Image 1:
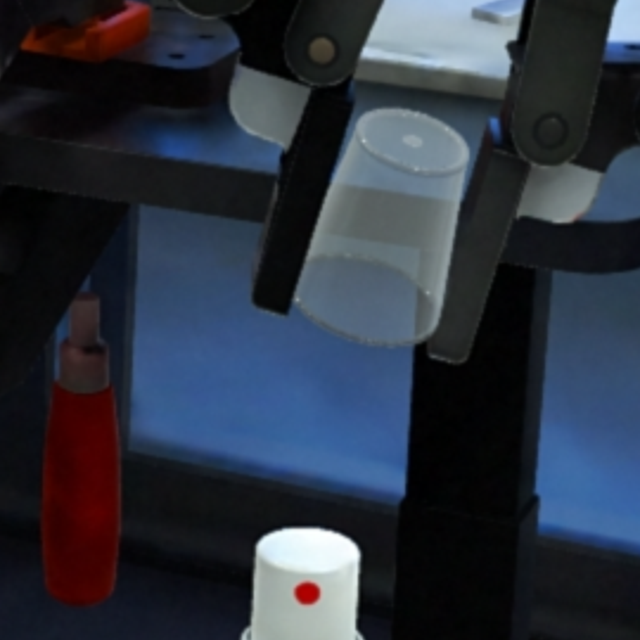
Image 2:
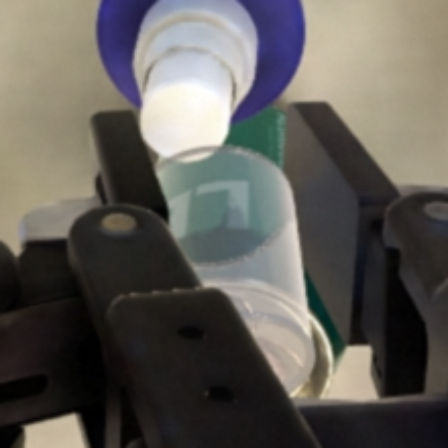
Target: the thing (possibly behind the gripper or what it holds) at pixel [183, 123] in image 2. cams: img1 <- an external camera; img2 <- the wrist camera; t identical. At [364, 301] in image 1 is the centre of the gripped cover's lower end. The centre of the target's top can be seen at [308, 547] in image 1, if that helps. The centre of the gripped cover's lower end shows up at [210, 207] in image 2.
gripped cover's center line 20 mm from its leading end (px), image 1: [395, 199]
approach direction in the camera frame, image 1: [-0.07, 0.89, 0.44]
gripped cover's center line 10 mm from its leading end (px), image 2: [220, 252]
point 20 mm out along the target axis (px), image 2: [176, 169]
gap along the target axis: 43.0 mm
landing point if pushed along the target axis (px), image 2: [220, 100]
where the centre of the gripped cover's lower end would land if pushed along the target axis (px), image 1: [349, 537]

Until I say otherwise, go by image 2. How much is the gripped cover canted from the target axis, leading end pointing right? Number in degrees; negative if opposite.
-12

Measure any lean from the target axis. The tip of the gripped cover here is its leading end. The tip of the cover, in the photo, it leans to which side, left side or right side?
left

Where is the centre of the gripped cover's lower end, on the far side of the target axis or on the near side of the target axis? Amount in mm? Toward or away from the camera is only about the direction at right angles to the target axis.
6.0 mm to the near side

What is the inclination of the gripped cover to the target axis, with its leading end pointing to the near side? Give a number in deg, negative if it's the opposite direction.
12

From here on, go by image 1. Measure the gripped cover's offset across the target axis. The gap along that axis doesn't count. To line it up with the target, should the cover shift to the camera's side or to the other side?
the camera's side

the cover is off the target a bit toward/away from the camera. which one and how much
away, 5.4 mm

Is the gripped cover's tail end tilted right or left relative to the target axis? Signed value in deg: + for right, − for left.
11

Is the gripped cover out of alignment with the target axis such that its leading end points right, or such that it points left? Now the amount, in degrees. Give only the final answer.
11° left
